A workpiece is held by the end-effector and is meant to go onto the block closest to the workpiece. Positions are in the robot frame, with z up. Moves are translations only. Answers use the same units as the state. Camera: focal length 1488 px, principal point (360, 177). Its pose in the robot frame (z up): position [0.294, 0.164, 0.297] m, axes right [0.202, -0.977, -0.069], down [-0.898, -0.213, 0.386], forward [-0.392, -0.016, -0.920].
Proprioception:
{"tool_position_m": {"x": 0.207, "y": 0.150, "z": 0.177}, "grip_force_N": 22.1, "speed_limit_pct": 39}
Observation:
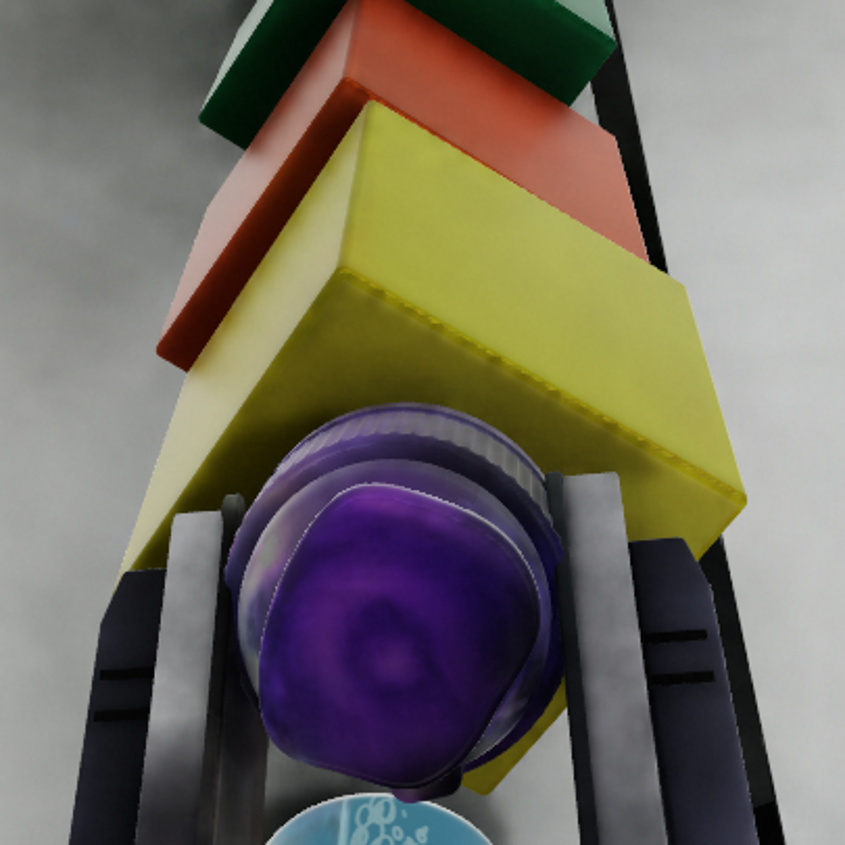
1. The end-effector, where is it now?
{"x": 0.207, "y": 0.150, "z": 0.177}

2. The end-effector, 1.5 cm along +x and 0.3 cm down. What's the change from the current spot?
{"x": 0.015, "y": 0.000, "z": -0.003}
